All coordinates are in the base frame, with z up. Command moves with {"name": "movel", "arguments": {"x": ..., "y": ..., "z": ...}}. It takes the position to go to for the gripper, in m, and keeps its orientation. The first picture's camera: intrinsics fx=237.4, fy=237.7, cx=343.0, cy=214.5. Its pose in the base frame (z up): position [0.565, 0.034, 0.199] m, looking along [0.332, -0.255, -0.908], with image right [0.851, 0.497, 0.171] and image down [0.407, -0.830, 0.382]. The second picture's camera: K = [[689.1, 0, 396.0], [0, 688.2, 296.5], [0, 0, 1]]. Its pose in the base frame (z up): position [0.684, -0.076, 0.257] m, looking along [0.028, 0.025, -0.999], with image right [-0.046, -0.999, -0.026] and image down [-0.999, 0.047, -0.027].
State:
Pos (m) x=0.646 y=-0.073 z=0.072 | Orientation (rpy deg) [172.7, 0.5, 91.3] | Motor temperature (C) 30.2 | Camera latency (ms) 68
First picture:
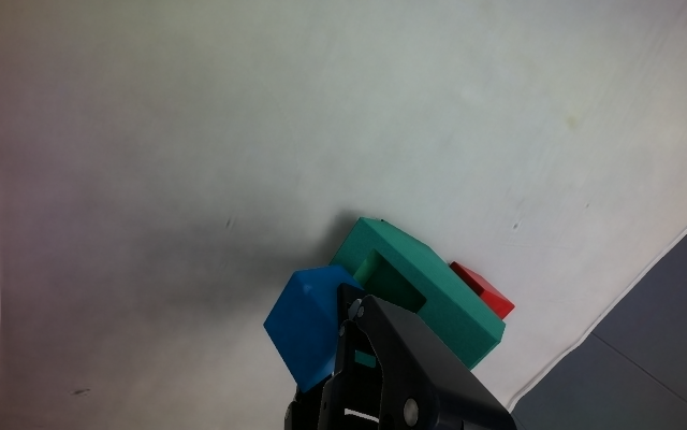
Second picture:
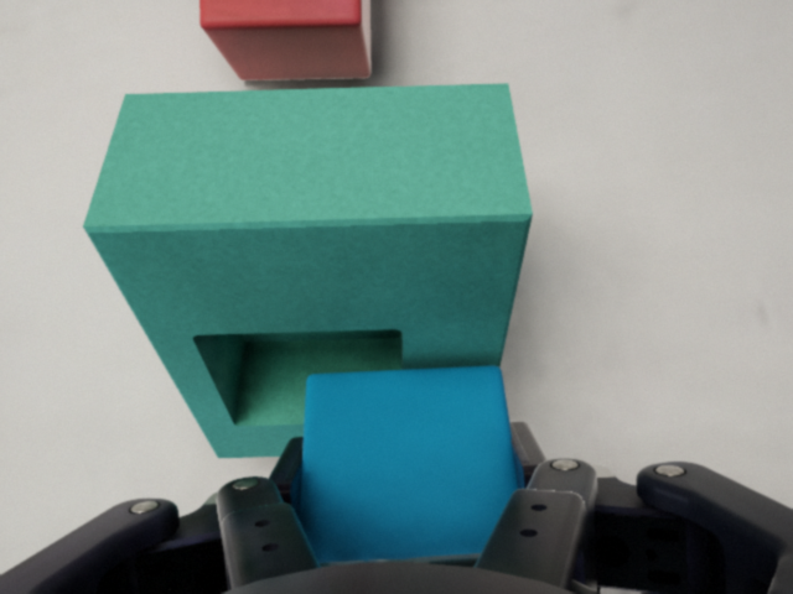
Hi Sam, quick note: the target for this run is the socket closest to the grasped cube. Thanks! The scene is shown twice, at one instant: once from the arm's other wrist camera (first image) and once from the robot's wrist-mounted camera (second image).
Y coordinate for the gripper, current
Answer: -0.073 m
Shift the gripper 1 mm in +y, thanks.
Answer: {"name": "movel", "arguments": {"x": 0.646, "y": -0.072, "z": 0.072}}
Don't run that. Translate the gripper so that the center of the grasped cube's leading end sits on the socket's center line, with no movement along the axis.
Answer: {"name": "movel", "arguments": {"x": 0.654, "y": -0.048, "z": 0.083}}
